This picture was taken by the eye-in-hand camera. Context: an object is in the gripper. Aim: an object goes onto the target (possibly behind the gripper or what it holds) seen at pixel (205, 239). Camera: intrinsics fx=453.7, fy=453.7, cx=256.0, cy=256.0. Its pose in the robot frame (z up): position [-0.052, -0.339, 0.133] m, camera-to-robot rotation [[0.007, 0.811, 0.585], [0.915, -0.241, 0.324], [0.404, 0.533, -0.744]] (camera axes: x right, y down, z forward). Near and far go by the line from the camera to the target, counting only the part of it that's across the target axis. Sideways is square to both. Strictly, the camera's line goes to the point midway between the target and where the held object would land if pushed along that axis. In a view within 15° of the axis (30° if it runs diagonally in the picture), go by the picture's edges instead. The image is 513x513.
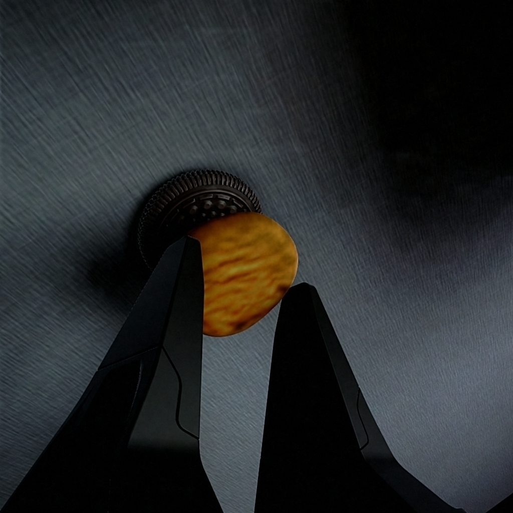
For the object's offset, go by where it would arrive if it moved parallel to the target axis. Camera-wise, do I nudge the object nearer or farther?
nearer
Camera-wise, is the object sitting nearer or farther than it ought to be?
farther
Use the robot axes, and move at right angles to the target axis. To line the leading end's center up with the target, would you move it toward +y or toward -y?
-y
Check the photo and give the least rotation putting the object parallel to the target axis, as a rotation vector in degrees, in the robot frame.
[1, 1, 0]
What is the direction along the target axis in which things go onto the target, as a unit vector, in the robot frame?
[0.00, 0.00, -1.00]
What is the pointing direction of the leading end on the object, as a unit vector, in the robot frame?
[0.01, -0.01, -1.00]
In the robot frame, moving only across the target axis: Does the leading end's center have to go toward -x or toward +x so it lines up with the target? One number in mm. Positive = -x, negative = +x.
2.4
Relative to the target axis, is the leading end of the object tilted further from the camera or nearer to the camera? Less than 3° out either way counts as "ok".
ok
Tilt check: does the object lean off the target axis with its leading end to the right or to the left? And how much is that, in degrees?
1° left
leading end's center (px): (228, 272)
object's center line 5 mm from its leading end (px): (234, 281)
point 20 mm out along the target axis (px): (227, 272)
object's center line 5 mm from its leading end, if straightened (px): (234, 281)
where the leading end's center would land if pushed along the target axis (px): (210, 244)
